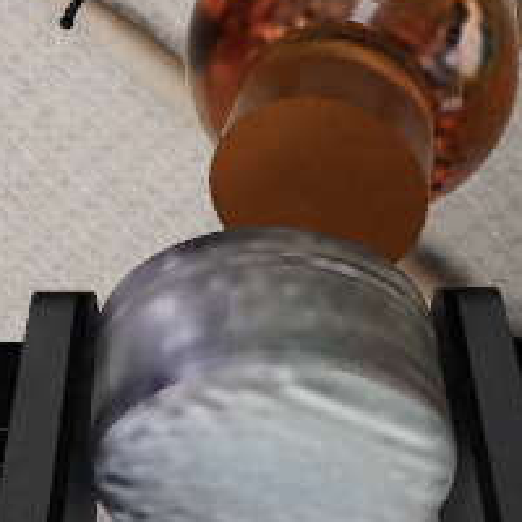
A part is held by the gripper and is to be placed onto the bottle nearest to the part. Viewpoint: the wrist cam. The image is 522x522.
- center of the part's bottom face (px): (264, 346)
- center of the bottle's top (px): (316, 195)
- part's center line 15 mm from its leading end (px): (267, 453)
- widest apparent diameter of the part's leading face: 339 px
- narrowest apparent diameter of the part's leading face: 221 px
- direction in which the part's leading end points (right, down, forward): [-0.01, -0.62, 0.78]
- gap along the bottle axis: 3.87 cm
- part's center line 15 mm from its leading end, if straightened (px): (235, 438)
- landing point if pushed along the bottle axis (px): (316, 176)
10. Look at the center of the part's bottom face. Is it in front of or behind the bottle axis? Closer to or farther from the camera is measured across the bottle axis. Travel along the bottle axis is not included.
in front
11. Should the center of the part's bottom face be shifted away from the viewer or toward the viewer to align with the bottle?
away
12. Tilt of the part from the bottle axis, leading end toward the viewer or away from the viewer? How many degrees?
toward, 5 deg
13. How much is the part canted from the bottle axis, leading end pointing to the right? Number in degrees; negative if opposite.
-15
